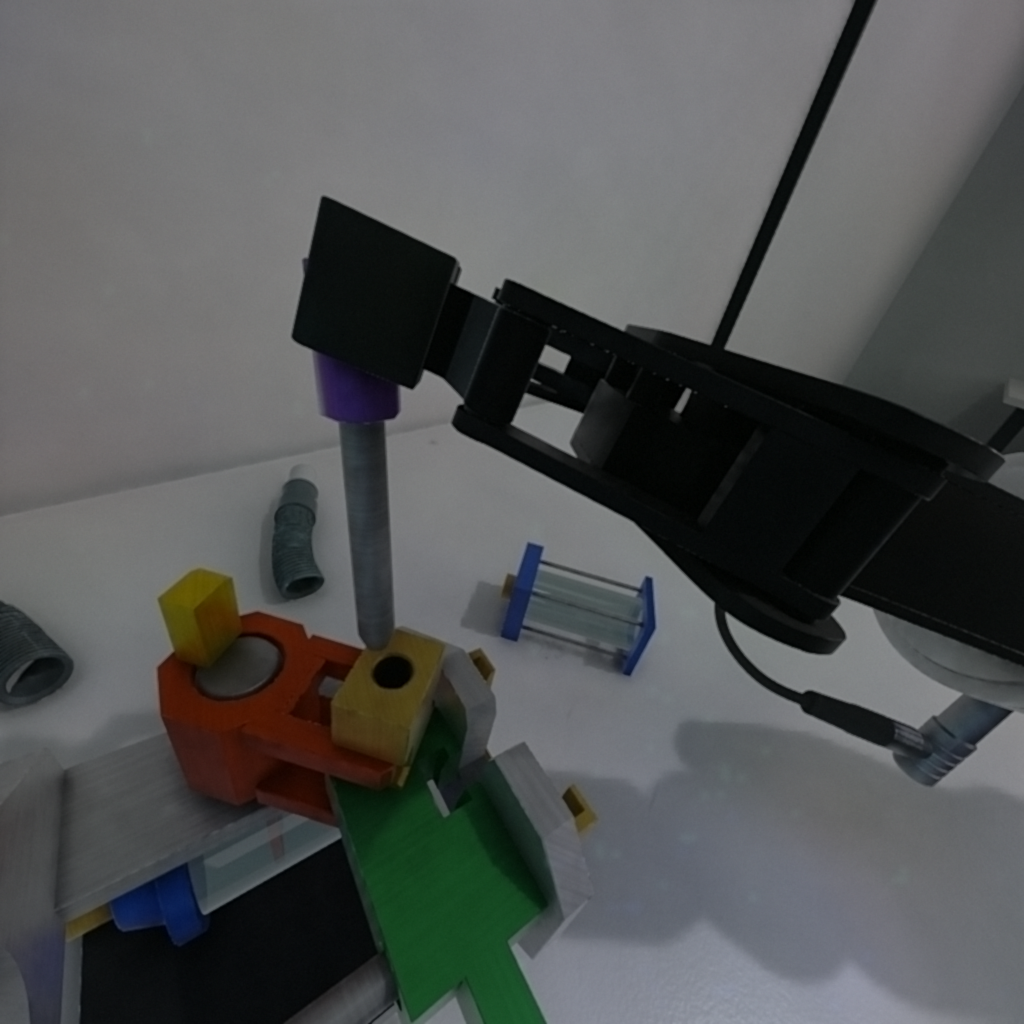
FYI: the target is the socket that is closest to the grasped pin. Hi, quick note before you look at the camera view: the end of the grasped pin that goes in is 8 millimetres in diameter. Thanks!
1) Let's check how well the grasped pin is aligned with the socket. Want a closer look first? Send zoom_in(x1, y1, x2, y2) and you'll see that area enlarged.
zoom_in(250, 510, 480, 740)
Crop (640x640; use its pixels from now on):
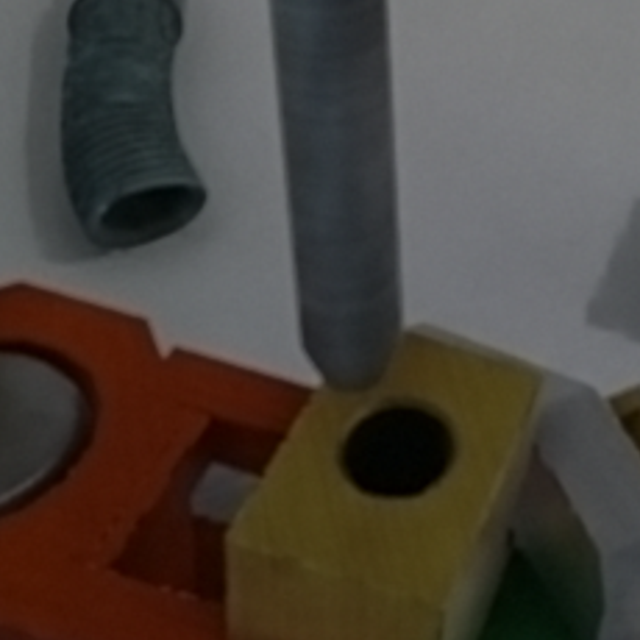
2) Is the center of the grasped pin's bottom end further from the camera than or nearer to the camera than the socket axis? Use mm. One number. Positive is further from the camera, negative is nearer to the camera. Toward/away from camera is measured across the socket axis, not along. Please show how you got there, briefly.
Leading end at (355, 373), socket at (400, 447)
Gap along the axis ≈ 7.6 mm
Pushed straight in, it lands at (353, 432)
Its miss has a component of 17.2 px further from the camera
Scale that way ≈ 10.14 px/mm
Offset = 17.2 / 10.14 = 1.7 mm
Final answer: 1.7
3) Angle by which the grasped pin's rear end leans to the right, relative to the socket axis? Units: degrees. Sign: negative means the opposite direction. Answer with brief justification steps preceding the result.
Leading end at (355, 373)
30 mm back along its center line: (332, 42)
If it were straight, that would be at (365, 85)
The difference has a component of 38.1 px to the left
At about 14.98 px/mm, that's 38.1 / 14.98 = 2.5 mm
Its rear end leans asin(2.5 / 30) = 5° that way, so its leading end points to the right
Final answer: -5
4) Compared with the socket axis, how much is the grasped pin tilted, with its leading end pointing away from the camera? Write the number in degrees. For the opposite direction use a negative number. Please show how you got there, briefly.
If it were straight, the grasped pin would be seen about 39° from end-on
It's seen about 50° from end-on
Its rear end leans 50 - 39 = 11° further from the camera, so its leading end points nearer to the camera
Final answer: -11
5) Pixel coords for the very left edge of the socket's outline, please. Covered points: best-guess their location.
(344, 449)
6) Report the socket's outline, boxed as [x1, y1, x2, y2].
[345, 404, 453, 494]
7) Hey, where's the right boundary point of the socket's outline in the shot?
(454, 445)
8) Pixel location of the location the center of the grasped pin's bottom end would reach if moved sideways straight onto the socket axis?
(404, 389)
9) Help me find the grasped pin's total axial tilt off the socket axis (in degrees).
12
